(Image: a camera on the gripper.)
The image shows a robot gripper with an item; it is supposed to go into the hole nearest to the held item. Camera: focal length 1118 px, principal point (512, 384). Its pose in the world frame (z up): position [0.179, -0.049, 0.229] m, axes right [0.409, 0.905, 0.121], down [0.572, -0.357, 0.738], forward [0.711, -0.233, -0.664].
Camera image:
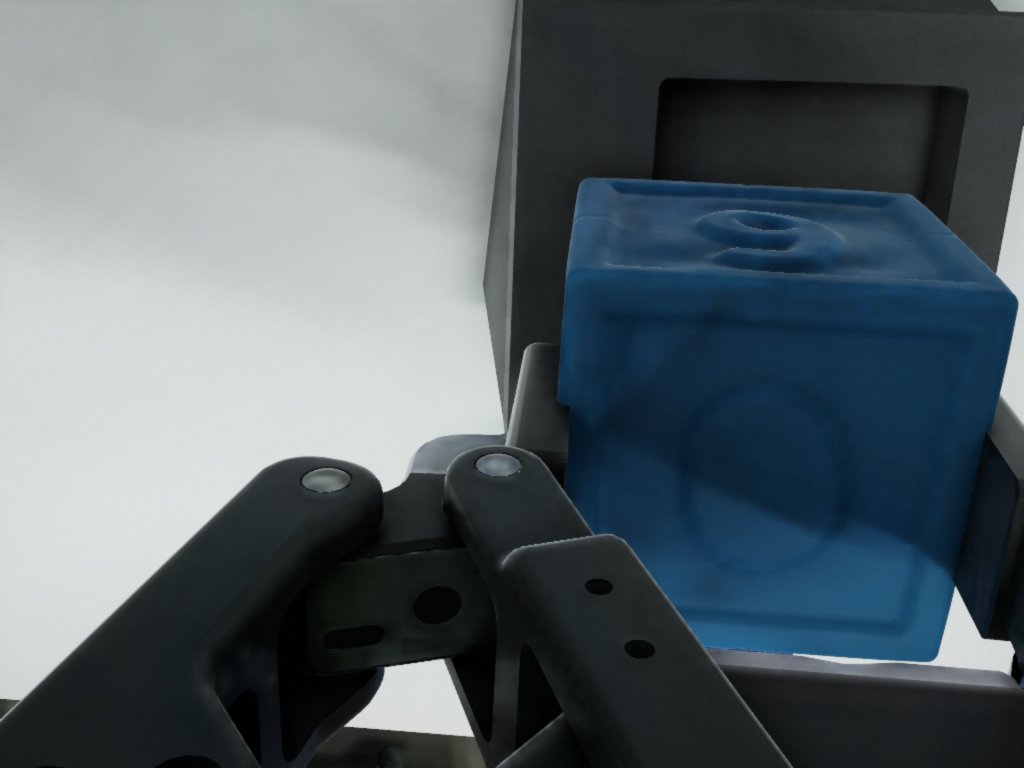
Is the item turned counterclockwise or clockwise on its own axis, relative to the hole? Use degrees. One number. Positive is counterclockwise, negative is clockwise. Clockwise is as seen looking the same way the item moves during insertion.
0

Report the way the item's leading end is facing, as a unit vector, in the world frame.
[0.47, 0.00, -0.89]

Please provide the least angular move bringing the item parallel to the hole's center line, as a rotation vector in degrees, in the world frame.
[-7, 0, -4]

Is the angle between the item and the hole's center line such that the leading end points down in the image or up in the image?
up

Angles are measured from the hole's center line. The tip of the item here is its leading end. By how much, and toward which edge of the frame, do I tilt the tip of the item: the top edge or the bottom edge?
3° toward the bottom edge

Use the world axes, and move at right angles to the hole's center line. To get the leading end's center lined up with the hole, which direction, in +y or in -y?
+y

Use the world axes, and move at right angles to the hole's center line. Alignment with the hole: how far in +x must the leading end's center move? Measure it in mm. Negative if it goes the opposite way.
-3

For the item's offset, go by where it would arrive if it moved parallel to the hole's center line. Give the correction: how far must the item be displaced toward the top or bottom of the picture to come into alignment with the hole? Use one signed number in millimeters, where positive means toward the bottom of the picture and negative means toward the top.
-14 mm

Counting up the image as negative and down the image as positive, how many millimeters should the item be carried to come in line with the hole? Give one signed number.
-14 mm

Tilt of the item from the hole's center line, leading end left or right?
right

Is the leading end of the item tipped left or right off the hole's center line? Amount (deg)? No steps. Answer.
right, 7°

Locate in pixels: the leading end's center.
(727, 337)

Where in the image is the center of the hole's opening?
(797, 235)

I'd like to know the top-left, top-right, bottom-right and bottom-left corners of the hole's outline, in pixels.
(659, 76), (970, 86), (921, 379), (636, 374)

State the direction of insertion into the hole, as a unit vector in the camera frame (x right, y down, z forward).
[-0.05, -0.33, 0.94]

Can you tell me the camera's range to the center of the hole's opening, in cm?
21.7 cm

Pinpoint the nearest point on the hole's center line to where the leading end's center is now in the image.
(829, 259)

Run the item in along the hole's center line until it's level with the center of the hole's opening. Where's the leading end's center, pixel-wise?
(704, 307)
